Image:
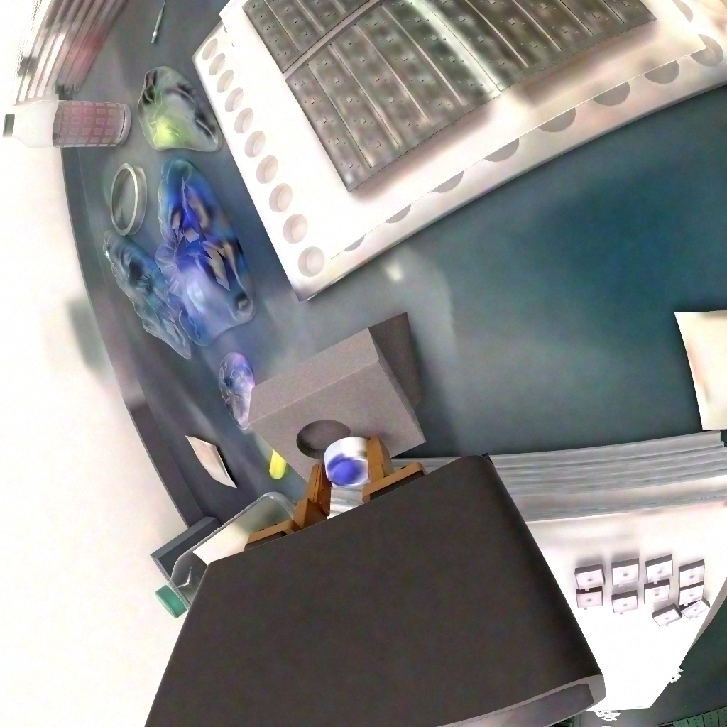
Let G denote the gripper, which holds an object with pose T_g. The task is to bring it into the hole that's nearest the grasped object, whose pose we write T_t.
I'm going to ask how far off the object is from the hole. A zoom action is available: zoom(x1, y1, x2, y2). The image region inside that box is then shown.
zoom(300, 350, 490, 540)
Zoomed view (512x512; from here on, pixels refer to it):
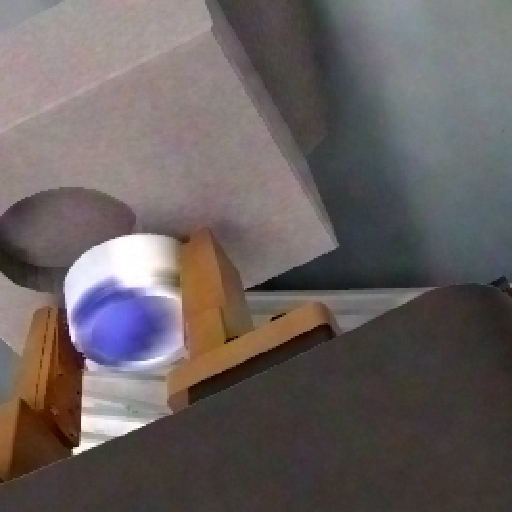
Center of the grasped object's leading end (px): [134, 282]
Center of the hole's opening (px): [66, 243]
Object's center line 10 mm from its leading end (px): [141, 317]
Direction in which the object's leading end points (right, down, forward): [-0.17, -0.56, 0.81]
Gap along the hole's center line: 2.7 mm
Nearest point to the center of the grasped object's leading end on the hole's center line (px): [67, 252]
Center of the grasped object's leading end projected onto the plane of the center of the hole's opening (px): [133, 273]
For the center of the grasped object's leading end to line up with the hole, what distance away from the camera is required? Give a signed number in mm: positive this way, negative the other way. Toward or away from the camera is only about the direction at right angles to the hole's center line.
-12.8
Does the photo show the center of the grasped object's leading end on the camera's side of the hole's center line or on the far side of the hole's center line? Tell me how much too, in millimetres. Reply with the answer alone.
Far side, 12.8 mm
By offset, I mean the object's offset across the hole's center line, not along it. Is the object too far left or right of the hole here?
right
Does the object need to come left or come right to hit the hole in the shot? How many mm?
Left, 13.3 mm
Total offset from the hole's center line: 18.5 mm
